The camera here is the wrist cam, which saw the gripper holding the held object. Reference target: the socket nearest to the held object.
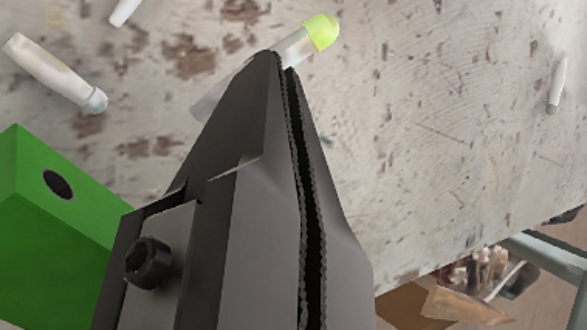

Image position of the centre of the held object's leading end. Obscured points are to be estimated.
[195, 117]

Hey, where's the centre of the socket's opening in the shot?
[58, 184]

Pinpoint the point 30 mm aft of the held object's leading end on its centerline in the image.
[335, 20]

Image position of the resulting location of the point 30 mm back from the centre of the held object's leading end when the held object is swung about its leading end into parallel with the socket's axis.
[333, 18]

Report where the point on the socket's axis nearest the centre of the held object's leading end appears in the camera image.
[178, 98]

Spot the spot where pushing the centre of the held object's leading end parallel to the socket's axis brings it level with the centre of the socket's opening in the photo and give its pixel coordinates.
[78, 200]

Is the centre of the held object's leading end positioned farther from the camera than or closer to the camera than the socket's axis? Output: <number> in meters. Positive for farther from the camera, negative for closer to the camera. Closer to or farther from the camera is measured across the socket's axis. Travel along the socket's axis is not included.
0.0026

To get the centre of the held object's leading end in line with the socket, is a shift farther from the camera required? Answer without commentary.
no

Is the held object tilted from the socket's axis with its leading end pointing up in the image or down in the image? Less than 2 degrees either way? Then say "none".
none

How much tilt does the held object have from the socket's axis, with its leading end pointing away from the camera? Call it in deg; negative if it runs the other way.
1
